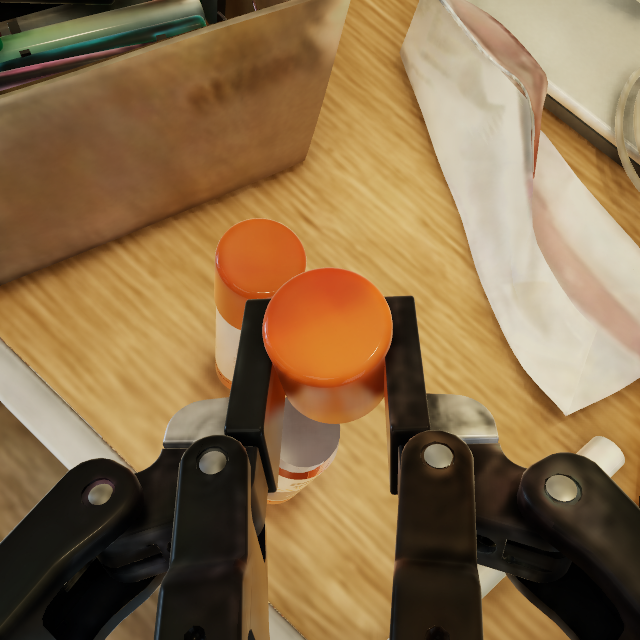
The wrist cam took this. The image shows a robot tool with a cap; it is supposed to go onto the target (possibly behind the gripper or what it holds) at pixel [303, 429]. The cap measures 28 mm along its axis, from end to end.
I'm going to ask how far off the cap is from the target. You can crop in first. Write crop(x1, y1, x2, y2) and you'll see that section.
crop(200, 310, 430, 540)
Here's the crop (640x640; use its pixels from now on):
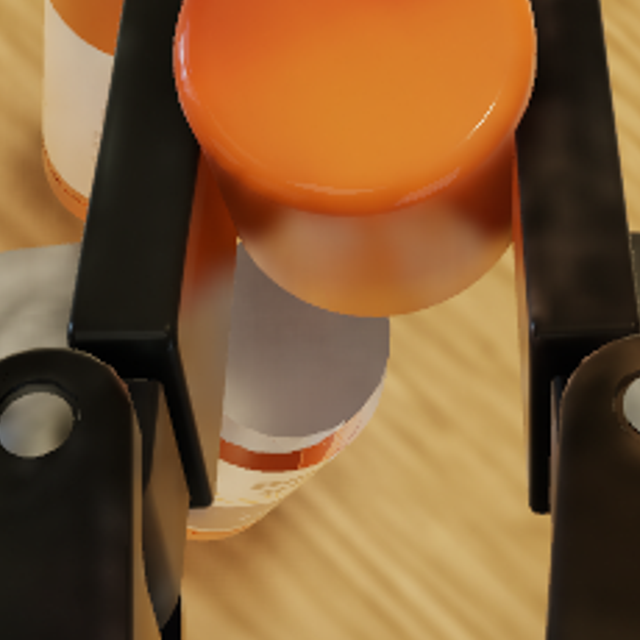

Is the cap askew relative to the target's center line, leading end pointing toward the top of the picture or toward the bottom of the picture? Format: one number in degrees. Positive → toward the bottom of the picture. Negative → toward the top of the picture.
3
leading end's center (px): (377, 166)

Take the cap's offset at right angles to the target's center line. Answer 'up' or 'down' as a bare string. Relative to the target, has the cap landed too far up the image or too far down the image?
up

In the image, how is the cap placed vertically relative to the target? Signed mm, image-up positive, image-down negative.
+6.9 mm

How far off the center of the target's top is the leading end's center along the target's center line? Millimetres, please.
Hard to tell when looking along the axis: probably 23 to 43 mm. A side view would help.
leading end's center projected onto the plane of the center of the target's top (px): (313, 266)
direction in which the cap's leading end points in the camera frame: [0.08, 0.41, 0.91]

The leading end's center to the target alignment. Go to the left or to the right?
left
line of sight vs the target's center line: 14 degrees
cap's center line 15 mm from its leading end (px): (366, 100)
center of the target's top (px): (288, 332)
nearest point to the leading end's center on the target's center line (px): (349, 244)

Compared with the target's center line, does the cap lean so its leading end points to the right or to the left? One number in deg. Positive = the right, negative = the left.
14
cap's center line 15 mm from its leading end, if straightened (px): (413, 110)
